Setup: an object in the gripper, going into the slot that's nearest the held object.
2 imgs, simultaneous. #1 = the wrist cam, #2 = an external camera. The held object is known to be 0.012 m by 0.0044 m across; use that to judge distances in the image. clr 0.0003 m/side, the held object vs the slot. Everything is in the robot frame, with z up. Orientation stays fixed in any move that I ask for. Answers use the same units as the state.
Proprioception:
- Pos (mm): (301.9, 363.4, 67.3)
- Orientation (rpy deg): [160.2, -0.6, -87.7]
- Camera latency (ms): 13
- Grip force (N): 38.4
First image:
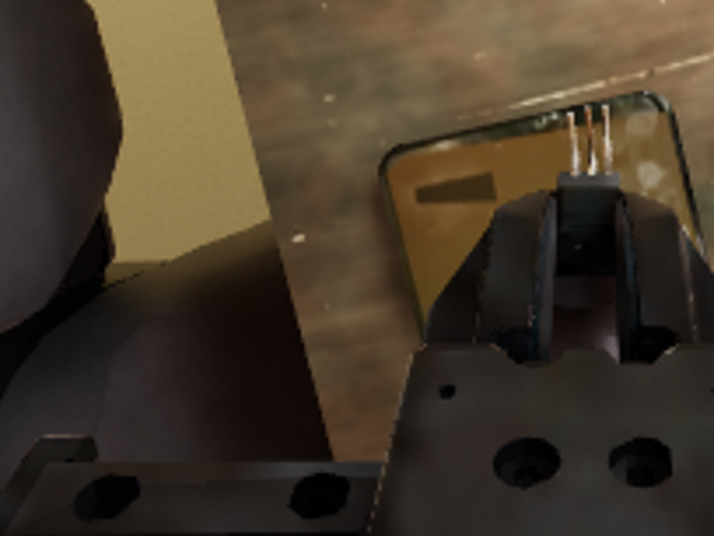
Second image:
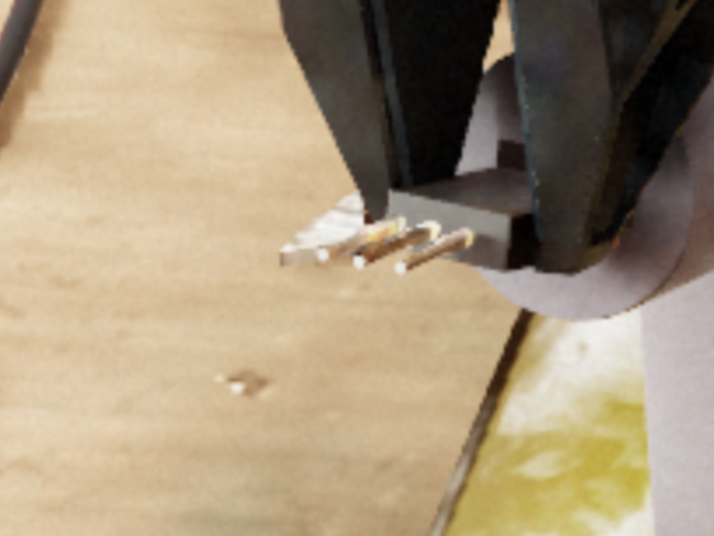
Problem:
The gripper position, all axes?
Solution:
(301.9, 363.4, 67.3)
